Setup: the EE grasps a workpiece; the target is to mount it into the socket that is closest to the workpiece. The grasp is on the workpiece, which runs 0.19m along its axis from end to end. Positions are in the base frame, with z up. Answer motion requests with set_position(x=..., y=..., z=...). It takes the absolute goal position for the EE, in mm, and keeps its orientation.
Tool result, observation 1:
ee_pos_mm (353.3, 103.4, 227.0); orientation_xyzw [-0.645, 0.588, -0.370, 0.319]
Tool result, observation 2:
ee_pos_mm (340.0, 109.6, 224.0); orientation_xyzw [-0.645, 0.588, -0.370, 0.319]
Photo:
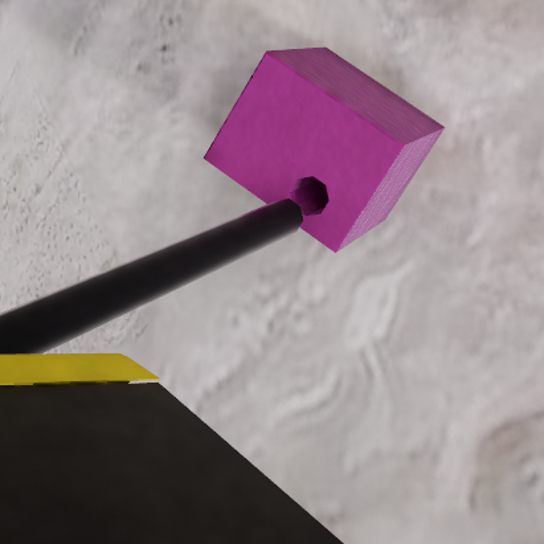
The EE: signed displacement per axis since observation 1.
(-13.3, 6.2, -3.0)

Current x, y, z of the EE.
(340.0, 109.6, 224.0)
